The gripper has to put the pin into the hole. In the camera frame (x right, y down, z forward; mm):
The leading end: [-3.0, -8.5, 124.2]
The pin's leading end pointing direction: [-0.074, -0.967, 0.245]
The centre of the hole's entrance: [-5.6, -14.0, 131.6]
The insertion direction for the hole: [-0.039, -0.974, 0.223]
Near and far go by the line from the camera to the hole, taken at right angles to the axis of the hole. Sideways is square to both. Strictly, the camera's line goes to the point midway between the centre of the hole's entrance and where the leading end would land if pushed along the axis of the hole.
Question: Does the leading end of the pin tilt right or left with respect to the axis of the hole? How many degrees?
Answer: Left, 2 deg
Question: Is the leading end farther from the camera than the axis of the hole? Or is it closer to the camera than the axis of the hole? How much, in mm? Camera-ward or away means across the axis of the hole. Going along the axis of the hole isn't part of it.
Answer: Closer, 6 mm
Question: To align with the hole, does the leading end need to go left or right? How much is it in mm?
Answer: Left, 2 mm
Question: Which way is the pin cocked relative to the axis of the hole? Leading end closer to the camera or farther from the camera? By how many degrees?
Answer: Farther, 1 deg
